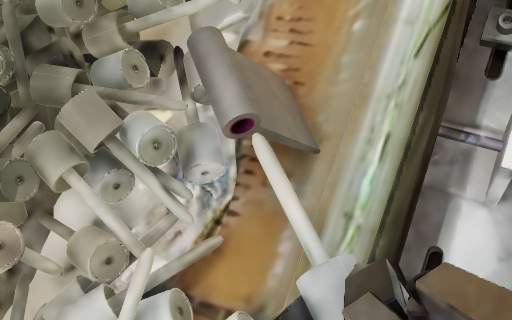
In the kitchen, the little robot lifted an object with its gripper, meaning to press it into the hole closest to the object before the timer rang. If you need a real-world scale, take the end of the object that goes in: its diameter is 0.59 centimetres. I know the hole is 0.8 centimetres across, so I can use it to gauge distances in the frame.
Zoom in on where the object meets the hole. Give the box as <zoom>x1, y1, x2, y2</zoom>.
<zoom>160, 90, 300, 230</zoom>
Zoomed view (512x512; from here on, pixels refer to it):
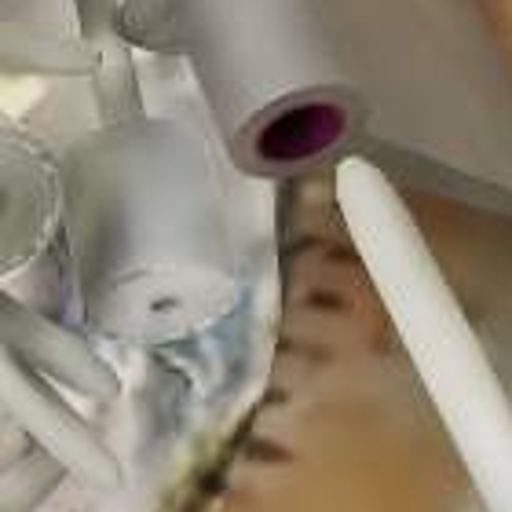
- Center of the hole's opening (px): [299, 133]
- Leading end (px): [347, 160]
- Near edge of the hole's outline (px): [290, 112]
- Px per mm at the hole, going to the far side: 5.6
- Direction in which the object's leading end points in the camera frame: [-0.40, -0.81, 0.43]
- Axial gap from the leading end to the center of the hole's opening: 4.0 mm
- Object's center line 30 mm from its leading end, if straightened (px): [465, 426]
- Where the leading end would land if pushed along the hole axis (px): [333, 127]

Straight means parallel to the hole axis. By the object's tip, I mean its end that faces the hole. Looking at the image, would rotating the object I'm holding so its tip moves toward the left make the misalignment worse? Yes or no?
Yes

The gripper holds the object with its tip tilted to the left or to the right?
The tip is tilted to the left.

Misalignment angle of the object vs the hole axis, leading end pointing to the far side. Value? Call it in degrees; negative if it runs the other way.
-3

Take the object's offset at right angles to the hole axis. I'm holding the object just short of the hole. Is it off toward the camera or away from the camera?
It's off away from the camera.

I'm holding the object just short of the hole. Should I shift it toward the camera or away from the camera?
I should shift it toward the camera.
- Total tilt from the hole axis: 4 degrees
